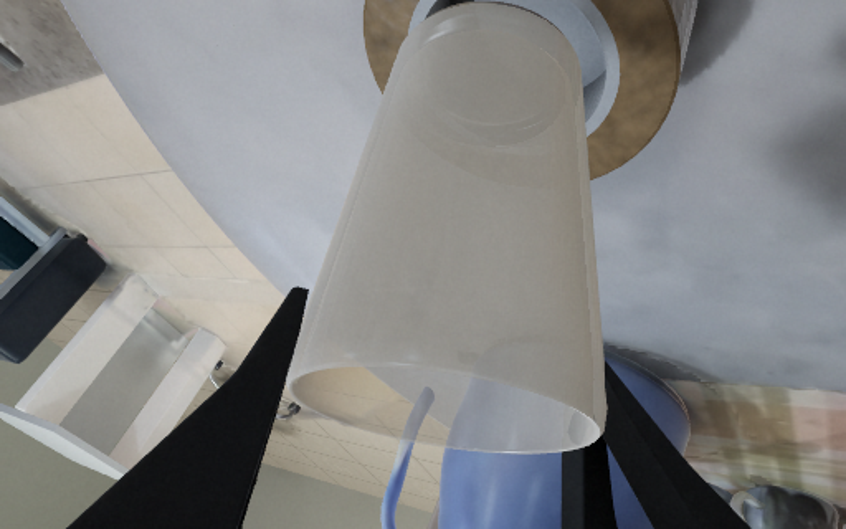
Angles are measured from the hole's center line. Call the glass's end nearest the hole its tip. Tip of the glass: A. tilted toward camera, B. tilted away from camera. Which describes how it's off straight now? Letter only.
A

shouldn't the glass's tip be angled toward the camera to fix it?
no

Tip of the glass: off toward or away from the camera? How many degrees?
Toward, 4.0°

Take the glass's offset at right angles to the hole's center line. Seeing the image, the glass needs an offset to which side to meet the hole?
The right

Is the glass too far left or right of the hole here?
left

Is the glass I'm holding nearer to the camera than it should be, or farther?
It's nearer than it should be.

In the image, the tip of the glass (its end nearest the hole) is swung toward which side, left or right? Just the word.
left

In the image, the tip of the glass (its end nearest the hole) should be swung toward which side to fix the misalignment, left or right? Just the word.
right

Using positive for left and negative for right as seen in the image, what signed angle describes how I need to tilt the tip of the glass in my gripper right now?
-15.2°
